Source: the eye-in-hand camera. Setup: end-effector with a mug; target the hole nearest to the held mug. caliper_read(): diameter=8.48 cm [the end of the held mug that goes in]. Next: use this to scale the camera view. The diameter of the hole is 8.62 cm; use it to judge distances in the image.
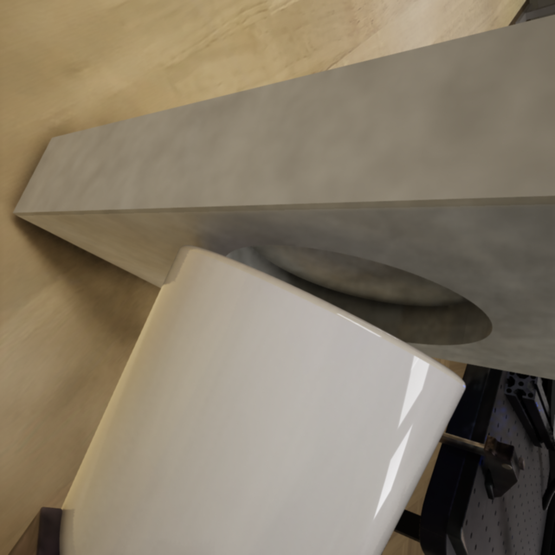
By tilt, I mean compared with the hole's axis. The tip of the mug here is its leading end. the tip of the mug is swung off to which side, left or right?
right
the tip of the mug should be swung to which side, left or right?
left
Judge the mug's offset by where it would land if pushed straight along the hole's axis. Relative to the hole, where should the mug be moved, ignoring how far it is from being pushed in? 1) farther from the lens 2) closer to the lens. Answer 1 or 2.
1
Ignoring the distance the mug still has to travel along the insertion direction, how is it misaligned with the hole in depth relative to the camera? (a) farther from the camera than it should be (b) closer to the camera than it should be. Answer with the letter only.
b
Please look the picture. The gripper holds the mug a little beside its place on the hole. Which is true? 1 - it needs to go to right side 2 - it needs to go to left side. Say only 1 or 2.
1
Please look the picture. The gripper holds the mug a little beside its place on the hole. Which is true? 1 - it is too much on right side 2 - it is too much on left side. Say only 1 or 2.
2
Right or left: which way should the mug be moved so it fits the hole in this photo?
right
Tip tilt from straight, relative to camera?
8° toward the camera.
